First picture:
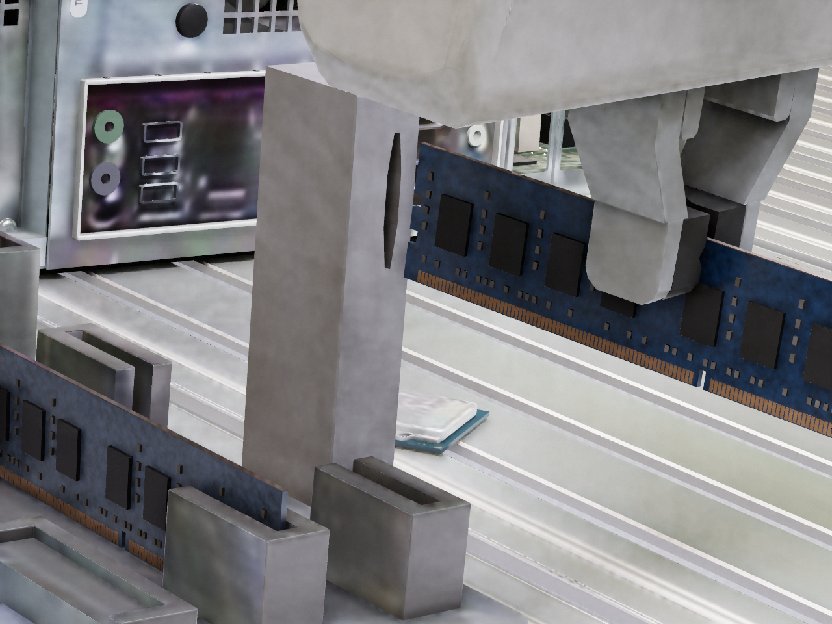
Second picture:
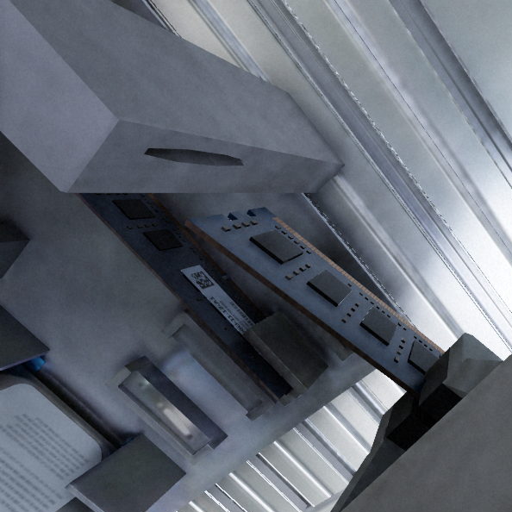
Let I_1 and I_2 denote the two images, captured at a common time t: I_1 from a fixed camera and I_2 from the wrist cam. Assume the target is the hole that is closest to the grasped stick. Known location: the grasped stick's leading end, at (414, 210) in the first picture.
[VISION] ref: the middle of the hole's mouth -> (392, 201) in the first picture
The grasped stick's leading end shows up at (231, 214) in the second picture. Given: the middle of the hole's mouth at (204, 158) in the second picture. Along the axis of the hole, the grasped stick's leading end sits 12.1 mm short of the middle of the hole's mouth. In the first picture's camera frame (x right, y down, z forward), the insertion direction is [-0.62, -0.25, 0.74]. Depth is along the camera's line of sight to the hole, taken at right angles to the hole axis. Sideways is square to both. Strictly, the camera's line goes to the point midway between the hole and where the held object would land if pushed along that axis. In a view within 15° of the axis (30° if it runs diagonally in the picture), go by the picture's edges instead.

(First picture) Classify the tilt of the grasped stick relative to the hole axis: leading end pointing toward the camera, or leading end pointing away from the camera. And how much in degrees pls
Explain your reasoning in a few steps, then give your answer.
If it were straight, the grasped stick would be seen about 41° from end-on
It's seen about 53° from end-on
Its rear end leans 53 - 41 = 12° away from the camera, so its leading end points toward the camera
Final answer: toward, 12 degrees
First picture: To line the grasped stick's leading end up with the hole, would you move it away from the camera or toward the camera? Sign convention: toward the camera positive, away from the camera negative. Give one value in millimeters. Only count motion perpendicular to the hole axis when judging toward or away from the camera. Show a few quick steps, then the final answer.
The first picture: leading end at (414, 210), hole at (392, 201)
The second picture: leading end at (231, 214), hole at (204, 158)
Let g be the gap along the axis, d the offset away from the first picture's camera, and s the offset downward in the first picture
s ≈ 0.1 mm
In the first picture it looks 4.9 mm out along the axis: 0.65 g + 0.76 d = 4.9
In the second picture it looks 11.2 mm out along the axis: 0.91 g - 0.05 d + 0.42 s = 11.2
Solving: g = 12.0 mm, d = -3.9 mm
Final answer: -3.9
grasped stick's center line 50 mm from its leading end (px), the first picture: (598, 275)
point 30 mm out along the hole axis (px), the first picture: (480, 233)
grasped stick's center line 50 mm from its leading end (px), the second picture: (401, 346)
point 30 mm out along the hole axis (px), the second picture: (299, 265)
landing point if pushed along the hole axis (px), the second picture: (190, 169)
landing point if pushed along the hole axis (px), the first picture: (379, 197)
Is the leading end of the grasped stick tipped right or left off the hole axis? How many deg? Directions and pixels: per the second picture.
left, 11 degrees
